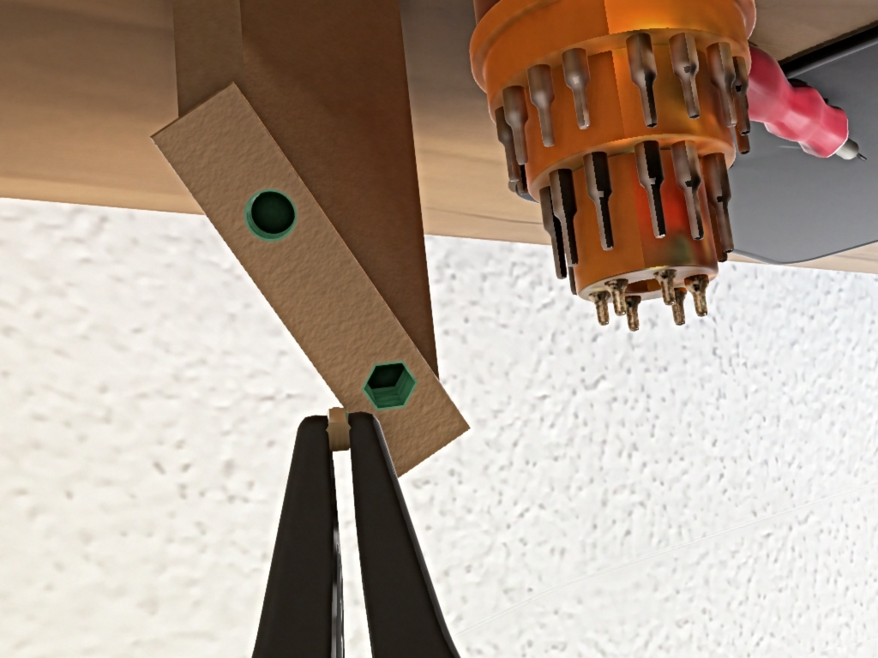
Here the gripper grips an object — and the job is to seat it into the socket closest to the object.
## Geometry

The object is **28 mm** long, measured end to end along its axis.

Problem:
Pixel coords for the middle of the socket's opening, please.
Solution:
(389, 385)
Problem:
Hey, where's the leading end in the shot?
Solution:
(336, 411)
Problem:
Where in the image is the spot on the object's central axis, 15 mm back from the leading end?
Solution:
(337, 423)
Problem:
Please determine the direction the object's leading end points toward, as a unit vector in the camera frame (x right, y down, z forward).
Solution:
[-0.12, -0.02, 0.99]
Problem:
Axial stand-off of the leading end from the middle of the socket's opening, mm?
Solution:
Unclear when looking along the axis: probably 1 to 17 mm. A side view would settle it.
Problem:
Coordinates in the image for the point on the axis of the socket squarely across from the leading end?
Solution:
(392, 392)
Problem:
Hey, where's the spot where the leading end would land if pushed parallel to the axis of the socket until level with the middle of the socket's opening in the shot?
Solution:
(335, 404)
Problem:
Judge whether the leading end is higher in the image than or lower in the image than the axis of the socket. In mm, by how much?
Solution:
Lower, 2.7 mm
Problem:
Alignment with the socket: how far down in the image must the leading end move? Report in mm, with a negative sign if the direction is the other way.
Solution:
-2.7
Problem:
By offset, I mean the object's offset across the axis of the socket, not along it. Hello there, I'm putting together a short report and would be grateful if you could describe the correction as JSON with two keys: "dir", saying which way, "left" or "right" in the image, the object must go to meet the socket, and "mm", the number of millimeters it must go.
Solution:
{"dir": "right", "mm": 8.5}
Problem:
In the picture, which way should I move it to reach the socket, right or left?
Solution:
right
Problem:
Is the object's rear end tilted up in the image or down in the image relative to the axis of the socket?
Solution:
Up
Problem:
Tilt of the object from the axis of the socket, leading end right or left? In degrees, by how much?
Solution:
Right, 1°
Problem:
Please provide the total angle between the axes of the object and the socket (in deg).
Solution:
8°
